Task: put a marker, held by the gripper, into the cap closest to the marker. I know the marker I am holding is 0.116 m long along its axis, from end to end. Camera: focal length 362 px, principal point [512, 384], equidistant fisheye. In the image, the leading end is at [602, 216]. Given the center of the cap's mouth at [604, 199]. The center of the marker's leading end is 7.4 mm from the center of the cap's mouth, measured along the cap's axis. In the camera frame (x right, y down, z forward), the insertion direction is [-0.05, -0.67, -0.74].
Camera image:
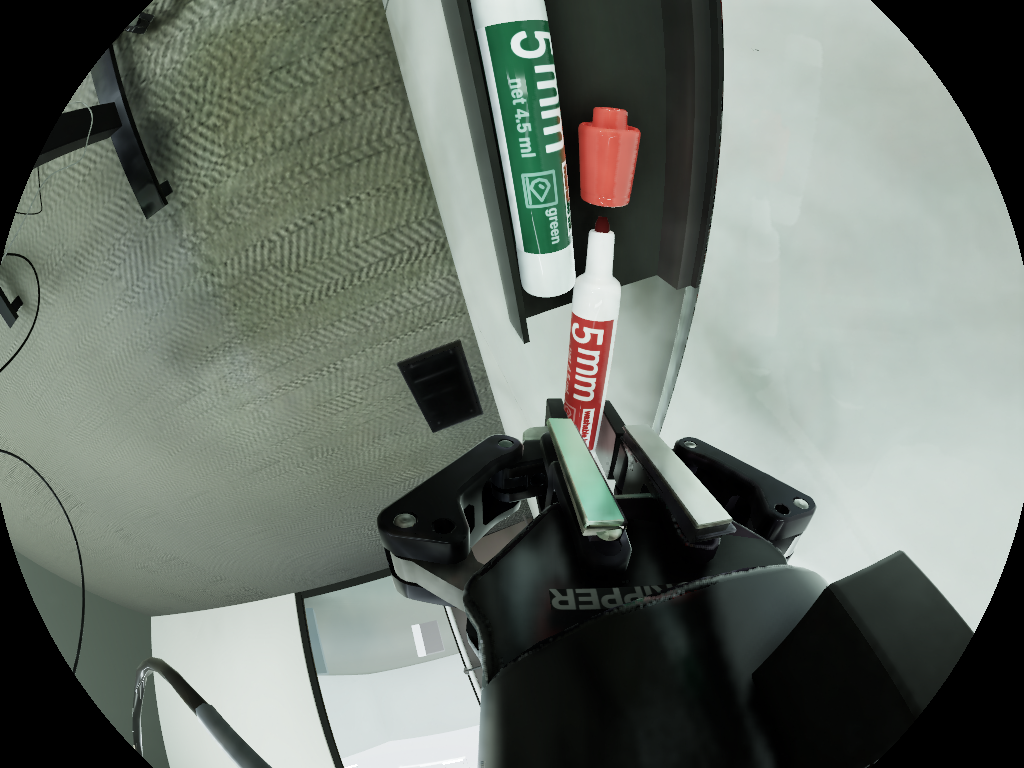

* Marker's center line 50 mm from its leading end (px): [591, 346]
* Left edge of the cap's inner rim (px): [583, 197]
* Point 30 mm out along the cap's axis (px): [597, 277]
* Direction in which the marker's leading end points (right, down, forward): [-0.02, -0.81, -0.58]
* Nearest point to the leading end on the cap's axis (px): [603, 220]
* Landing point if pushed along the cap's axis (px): [604, 196]
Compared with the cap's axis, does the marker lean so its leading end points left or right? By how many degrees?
Left, 1°
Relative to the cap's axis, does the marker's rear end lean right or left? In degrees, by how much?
Right, 1°
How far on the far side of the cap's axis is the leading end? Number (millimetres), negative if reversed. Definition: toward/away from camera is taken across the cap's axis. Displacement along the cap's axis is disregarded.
2.9
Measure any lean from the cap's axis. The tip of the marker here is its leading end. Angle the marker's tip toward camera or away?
toward
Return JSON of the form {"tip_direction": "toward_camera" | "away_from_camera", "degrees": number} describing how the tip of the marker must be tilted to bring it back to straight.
{"tip_direction": "toward_camera", "degrees": 13}
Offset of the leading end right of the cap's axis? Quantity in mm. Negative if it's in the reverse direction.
-0.2
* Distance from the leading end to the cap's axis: 2.9 mm
